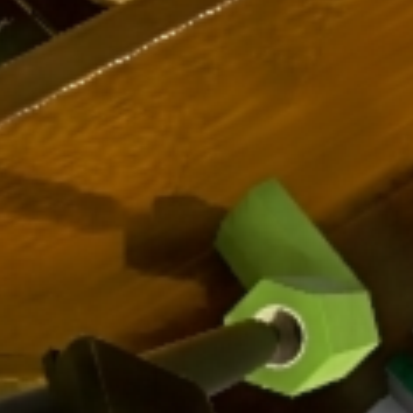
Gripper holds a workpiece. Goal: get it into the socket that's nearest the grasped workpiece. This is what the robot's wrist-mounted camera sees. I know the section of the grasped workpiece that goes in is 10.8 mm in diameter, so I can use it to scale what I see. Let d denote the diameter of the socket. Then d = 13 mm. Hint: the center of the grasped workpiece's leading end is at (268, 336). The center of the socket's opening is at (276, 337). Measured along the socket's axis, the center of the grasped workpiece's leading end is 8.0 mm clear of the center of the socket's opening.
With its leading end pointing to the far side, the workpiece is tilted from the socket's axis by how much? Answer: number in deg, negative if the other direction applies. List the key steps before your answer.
Leading end at (268, 336)
30 mm back along its center line: (217, 358)
If it were straight, that would be at (205, 347)
The difference has a component of 9.0 px to the near side
At about 4.93 px/mm, that's 9.0 / 4.93 = 1.8 mm
Its tail end leans asin(1.8 / 30) = 3° that way, so its leading end points to the far side
Final answer: 3
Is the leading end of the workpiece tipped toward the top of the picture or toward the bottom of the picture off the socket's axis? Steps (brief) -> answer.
Leading end at (268, 336)
30 mm back along its center line: (217, 358)
If it were straight, that would be at (205, 347)
The difference has a component of 13.6 px toward the bottom of the picture
At about 5.45 px/mm, that's 13.6 / 5.45 = 2.5 mm
Its tail end leans asin(2.5 / 30) = 5° that way, so its leading end points toward the top of the picture
Final answer: up
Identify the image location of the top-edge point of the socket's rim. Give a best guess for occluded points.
(271, 308)
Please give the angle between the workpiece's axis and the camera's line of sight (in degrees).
20°
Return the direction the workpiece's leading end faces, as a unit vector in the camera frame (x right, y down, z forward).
[0.21, -0.13, 0.97]
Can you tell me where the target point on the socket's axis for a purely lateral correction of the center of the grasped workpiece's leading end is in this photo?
(262, 339)
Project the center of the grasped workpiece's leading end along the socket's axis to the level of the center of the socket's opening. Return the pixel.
(282, 333)
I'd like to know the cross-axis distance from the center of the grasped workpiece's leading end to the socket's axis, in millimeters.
1.7 mm
